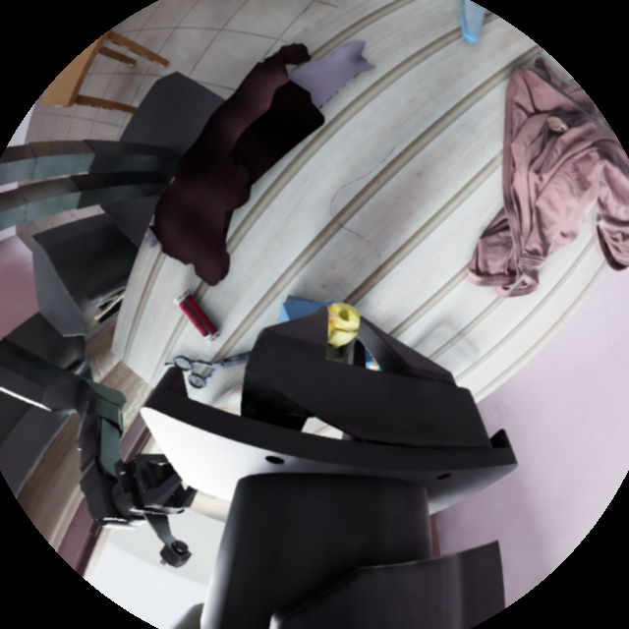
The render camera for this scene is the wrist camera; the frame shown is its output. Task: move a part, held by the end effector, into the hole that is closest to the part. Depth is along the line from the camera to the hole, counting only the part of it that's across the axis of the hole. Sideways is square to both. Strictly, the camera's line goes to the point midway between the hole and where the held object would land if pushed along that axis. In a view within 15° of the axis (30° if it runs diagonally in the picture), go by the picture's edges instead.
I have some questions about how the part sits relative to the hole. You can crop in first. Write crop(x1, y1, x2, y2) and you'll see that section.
crop(270, 290, 370, 390)
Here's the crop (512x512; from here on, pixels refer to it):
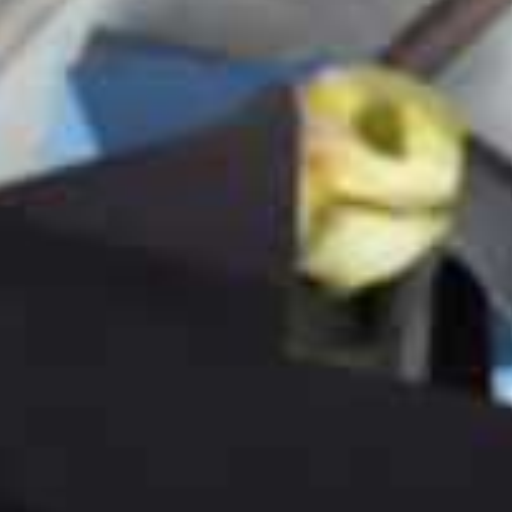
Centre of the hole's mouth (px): (306, 263)
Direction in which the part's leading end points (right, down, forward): [-0.29, 0.66, 0.70]
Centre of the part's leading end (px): (317, 253)
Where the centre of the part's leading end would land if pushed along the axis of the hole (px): (309, 267)
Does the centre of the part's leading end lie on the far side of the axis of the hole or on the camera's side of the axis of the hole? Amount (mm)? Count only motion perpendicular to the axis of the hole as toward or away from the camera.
Camera's side, 0.3 mm
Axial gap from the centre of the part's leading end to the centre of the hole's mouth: 2.7 mm
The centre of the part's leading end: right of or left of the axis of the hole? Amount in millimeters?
Right, 0.6 mm
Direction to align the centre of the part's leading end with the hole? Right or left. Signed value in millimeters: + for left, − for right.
0.6
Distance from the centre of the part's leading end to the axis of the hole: 0.7 mm
